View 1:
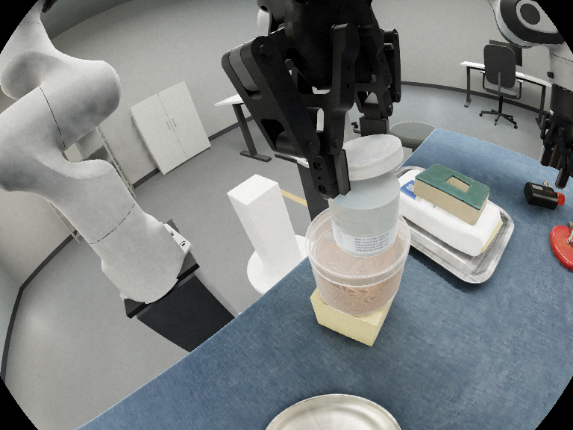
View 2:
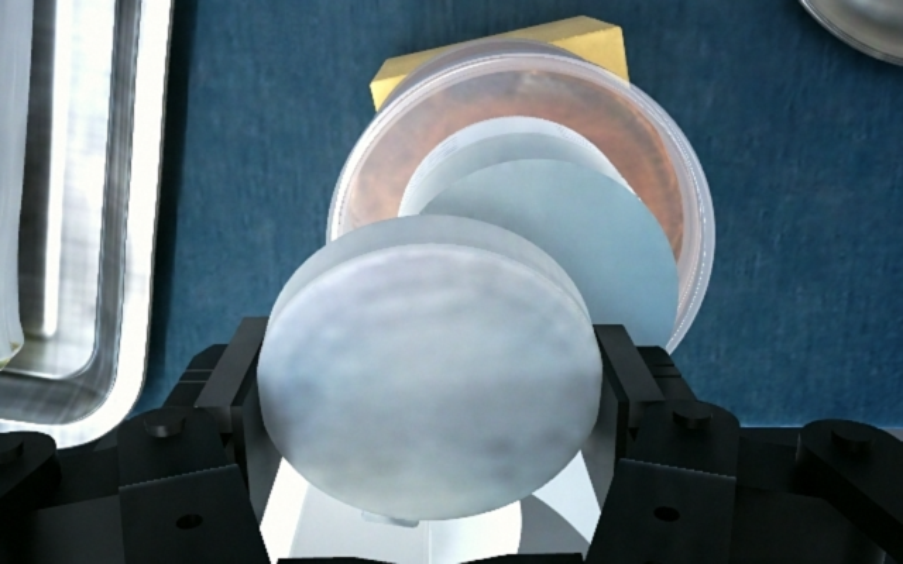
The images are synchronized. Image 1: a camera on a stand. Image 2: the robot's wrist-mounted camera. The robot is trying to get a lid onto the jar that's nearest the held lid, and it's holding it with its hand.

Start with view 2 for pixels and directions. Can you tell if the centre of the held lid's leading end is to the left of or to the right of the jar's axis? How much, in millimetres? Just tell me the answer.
left, 17 mm
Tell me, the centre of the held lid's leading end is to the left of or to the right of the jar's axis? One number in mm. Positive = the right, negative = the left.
-17
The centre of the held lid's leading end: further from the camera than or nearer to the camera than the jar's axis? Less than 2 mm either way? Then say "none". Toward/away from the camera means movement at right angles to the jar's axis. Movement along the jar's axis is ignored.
further
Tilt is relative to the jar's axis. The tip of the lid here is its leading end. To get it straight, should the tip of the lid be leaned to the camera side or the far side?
Lean it 12° to the far side.
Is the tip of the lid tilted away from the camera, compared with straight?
No
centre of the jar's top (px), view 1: (363, 184)
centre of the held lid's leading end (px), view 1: (366, 161)
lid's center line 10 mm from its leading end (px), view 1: (363, 148)
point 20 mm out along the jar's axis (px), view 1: (360, 156)
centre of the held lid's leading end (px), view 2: (430, 358)
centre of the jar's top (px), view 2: (532, 303)
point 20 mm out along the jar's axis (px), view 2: (545, 353)
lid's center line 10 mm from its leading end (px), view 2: (430, 398)
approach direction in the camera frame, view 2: [-0.01, -0.33, 0.94]
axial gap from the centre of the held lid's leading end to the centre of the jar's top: 7 mm
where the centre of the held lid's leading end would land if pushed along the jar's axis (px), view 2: (431, 341)
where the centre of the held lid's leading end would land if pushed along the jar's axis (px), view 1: (367, 170)
